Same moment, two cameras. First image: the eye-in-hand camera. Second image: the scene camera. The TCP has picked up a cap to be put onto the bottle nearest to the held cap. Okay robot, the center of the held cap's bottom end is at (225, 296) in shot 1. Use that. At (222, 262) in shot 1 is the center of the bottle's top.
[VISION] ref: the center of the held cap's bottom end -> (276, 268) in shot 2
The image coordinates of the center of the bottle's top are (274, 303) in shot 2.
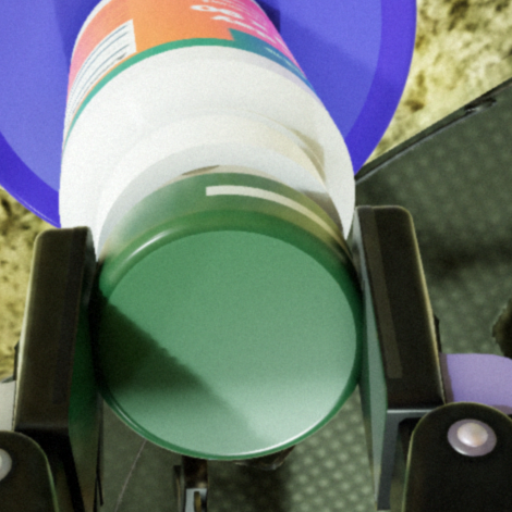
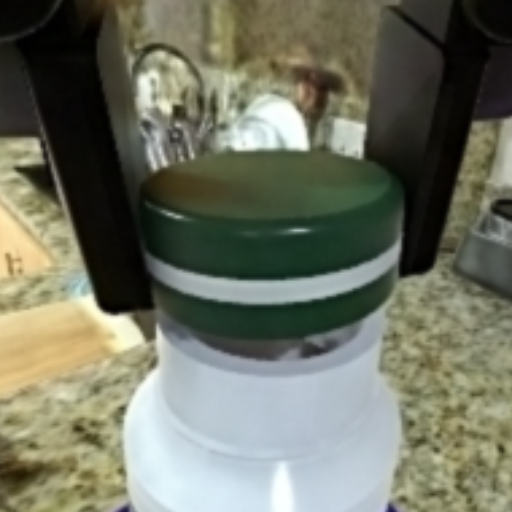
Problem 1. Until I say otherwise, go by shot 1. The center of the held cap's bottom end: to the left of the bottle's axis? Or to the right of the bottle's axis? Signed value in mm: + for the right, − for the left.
-0.7
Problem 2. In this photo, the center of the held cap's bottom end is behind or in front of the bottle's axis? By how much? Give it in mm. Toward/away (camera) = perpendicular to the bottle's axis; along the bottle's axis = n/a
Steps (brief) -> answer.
Shot 1: leading end at (225, 296), bottle at (222, 262)
Shot 2: leading end at (276, 268), bottle at (274, 303)
Let g be the gap along the axis, d the offset away from shot 1's camera, and s the offset to the right in shot 1
s ≈ -0.7 mm
In shot 1 it looks 4.9 mm out along the axis: 0.44 g + 0.9 d = 4.9
In shot 2 it looks 5.6 mm out along the axis: 0.86 g - 0.48 d + 0.18 s = 5.6
Solving: g = 7.6 mm, d = 1.7 mm
Answer: 1.7 mm behind
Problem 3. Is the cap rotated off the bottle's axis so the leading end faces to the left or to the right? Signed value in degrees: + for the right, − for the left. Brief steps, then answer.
Leading end at (225, 296)
10 mm back along its center line: (226, 329)
If it were straight, that would be at (232, 329)
The difference has a component of 6.1 px to the left
At about 7.31 px/mm, that's 6.1 / 7.31 = 0.8 mm
Its tail end leans asin(0.8 / 10) = 5° that way, so its leading end points to the right
Answer: +5
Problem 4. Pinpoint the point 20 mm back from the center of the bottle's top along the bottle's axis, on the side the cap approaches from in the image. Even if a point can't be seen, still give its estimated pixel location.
(237, 325)
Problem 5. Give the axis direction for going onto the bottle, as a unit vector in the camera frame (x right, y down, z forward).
[-0.10, -0.46, 0.88]
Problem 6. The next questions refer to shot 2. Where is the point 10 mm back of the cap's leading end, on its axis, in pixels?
(274, 209)
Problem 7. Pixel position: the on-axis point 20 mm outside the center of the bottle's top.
(281, 190)
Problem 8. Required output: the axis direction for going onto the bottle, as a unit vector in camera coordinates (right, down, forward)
[-0.11, 0.91, 0.40]
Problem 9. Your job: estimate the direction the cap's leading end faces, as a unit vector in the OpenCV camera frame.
[-0.02, 0.91, 0.42]
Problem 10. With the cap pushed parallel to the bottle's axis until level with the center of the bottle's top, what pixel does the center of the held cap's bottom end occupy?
(274, 309)
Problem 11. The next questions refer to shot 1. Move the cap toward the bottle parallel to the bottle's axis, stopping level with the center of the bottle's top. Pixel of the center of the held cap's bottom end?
(220, 273)
